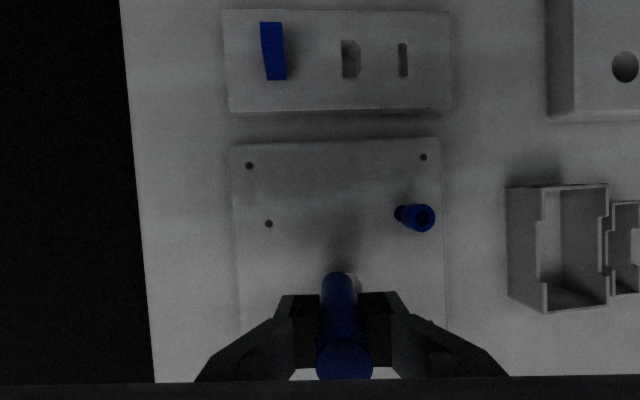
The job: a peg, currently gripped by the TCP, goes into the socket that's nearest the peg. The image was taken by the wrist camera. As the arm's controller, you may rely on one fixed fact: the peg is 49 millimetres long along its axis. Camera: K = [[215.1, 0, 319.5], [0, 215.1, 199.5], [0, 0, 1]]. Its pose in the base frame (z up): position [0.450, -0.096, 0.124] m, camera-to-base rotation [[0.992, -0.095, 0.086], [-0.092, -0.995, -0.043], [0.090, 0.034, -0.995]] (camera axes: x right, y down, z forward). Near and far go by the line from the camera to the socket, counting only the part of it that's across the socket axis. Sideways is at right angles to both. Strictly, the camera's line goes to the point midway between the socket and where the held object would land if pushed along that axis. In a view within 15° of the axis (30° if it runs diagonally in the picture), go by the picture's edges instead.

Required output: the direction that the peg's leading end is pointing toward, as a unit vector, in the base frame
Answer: [0.13, 0.00, -0.99]
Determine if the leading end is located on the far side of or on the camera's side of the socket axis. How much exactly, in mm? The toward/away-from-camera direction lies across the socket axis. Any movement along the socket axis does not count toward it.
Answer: camera's side, 5 mm
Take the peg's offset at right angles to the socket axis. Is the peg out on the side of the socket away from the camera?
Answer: No
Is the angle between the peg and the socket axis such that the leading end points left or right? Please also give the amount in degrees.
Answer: right, 7°
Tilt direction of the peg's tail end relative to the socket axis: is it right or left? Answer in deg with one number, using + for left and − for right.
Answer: 7
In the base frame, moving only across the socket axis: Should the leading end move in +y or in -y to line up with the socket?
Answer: -y
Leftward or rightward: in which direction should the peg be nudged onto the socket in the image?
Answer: Rightward
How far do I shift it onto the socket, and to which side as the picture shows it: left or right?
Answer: 4 mm to the right
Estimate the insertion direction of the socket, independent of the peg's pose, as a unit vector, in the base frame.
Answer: [0.00, 0.00, -1.00]
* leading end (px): [337, 286]
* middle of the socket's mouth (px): [346, 289]
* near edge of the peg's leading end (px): [331, 272]
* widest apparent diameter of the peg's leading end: 32 px
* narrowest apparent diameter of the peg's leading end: 31 px
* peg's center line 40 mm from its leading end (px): [342, 343]
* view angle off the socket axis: 27°
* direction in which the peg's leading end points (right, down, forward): [0.04, -0.05, 1.00]
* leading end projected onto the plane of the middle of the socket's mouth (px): [336, 283]
